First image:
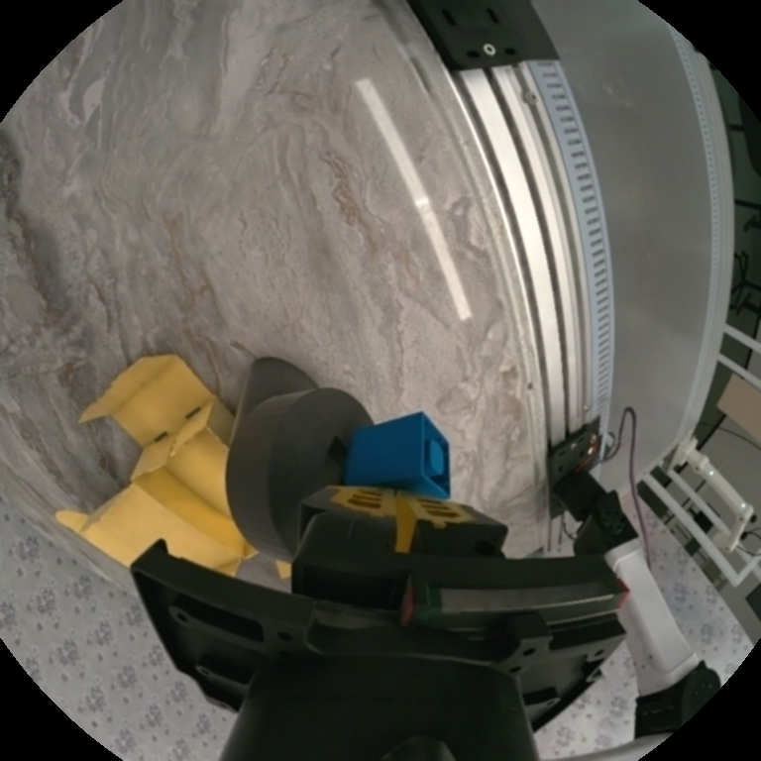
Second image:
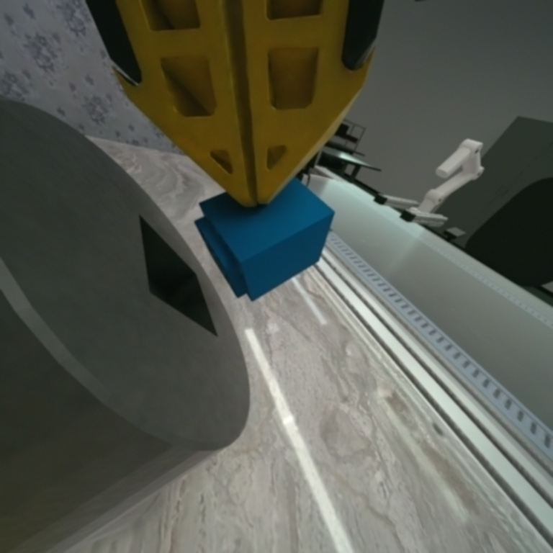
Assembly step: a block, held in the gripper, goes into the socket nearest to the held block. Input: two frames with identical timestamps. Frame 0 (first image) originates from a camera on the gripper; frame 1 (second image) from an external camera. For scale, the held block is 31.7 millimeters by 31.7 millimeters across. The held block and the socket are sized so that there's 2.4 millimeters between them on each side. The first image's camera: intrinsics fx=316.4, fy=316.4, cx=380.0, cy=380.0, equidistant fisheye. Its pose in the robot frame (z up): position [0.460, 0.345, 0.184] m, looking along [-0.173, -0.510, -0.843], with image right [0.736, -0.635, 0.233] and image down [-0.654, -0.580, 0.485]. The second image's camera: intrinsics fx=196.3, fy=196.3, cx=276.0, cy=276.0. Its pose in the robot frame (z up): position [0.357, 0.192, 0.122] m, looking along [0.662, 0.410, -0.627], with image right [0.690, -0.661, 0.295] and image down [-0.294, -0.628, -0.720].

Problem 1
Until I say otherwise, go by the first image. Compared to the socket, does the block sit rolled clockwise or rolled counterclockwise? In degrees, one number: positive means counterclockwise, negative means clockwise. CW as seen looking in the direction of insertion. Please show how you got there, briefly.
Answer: Across its leading end, its midline runs from x=358, y=495 to x=364, y=450
Matched to the socket, that would run from x=355, y=493 to x=366, y=452
So it's rolled about 9° counterclockwise
Final answer: 9
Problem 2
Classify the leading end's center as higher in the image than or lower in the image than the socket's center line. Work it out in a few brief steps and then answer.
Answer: Leading end at x=361, y=472, socket at x=341, y=480
Gap along the axis ≈ 13.5 mm
Pushed straight in, it lands at x=340, y=471
Its miss has a component of 9.1 px up in the image
Scale that way ≈ 1.82 px/mm
Offset = 9.1 / 1.82 = 5.0 mm
Final answer: higher
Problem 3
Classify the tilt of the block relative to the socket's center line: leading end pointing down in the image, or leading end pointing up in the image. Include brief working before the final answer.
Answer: Leading end at x=361, y=472
30 mm back along its center line: x=412, y=461
If it were straight, that would be at x=414, y=471
The difference has a component of 9.4 px up in the image
At about 2.09 px/mm, that's 9.4 / 2.09 = 4.5 mm
Its rear end leans asin(4.5 / 30) = 9° that way, so its leading end points down in the image
Final answer: down
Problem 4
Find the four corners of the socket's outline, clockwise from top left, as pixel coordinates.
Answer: x=335, y=434, x=366, y=471, x=347, y=525, x=309, y=492
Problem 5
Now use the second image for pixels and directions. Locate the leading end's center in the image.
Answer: x=216, y=262
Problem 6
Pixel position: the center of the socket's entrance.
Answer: x=181, y=279
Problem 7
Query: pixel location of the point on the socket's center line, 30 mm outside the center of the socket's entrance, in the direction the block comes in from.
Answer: x=253, y=240
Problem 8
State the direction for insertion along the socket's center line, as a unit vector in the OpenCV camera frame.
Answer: [-0.86, 0.49, -0.12]
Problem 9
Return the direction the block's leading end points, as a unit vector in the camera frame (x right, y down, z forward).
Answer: [-0.83, 0.49, -0.27]
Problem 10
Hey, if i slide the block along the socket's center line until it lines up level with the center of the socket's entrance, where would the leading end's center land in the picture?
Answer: x=185, y=279
